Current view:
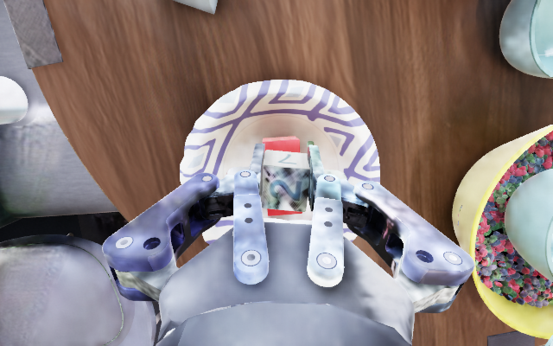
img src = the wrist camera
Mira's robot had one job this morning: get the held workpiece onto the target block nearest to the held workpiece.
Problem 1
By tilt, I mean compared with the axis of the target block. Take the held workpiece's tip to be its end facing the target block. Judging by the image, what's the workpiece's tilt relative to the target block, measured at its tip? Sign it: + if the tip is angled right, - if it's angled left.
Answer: 4°
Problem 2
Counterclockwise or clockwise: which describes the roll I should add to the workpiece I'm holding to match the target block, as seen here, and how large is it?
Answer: Counterclockwise, 8°.
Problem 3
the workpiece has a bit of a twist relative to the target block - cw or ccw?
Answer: cw
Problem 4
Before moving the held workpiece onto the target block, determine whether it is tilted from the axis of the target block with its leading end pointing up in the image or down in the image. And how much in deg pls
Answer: up, 11°
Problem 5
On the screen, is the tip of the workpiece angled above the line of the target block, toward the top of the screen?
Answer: Yes
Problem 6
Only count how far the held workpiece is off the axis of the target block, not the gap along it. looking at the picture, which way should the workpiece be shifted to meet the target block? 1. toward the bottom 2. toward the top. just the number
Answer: 1
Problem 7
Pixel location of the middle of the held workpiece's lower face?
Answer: (284, 171)
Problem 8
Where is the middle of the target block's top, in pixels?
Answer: (283, 178)
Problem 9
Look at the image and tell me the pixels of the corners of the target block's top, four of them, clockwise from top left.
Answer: (262, 141), (299, 138), (303, 214), (267, 216)
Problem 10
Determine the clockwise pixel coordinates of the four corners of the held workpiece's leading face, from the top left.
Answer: (265, 149), (308, 153), (303, 191), (262, 187)
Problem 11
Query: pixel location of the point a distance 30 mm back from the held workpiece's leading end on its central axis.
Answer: (284, 189)
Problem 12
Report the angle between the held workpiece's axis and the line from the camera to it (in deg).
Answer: 23°
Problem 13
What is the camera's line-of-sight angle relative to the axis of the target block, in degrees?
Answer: 14°
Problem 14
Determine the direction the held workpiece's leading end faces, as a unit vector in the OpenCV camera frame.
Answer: [0.03, -0.39, 0.92]
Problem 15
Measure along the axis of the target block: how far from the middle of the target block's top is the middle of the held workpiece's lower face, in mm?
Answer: Can't tell exactly when looking along the axis: roughly 0 to 22 mm. A look from the side would settle it.
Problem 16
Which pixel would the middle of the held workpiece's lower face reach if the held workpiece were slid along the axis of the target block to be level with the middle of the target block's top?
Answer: (283, 167)
